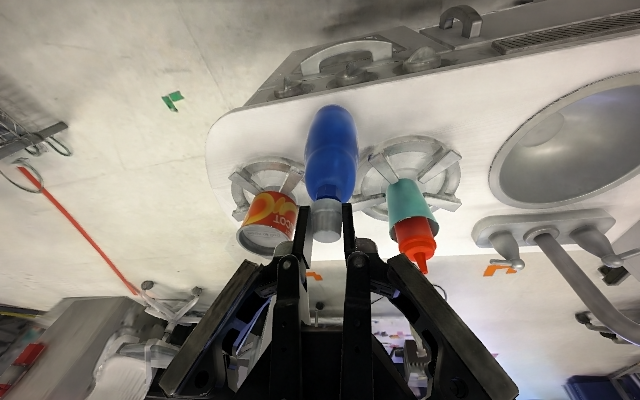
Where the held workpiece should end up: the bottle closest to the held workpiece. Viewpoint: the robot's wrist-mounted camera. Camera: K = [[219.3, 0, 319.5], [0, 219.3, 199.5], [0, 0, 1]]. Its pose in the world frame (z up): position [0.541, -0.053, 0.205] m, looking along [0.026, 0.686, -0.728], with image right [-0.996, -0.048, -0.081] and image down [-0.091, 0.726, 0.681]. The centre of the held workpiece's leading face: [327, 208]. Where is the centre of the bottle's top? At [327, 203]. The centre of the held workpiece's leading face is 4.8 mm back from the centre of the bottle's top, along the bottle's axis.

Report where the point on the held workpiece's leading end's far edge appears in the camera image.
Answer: [326, 217]

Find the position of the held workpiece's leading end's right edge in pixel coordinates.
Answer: [344, 208]

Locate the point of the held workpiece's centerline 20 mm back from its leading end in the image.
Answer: [326, 232]

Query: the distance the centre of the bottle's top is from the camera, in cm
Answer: 16.3 cm

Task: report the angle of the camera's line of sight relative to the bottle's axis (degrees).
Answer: 44.0°

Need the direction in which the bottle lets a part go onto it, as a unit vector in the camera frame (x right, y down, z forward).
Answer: [0.08, -0.68, 0.73]

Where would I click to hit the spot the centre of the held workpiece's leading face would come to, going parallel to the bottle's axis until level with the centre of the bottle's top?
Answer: [327, 203]

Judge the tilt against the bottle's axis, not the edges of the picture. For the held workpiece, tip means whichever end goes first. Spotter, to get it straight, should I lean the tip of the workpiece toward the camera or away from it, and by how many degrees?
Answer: Away from the camera, 10.3°

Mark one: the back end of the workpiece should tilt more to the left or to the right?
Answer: left

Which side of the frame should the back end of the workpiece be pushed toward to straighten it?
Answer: Left

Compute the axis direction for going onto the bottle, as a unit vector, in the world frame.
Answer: [0.00, 0.00, -1.00]

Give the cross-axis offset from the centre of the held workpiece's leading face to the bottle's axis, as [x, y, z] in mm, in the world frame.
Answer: [-0.2, -0.1, 0.0]

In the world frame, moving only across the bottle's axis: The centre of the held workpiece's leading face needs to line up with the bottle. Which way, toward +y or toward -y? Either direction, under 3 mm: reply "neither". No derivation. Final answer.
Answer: neither
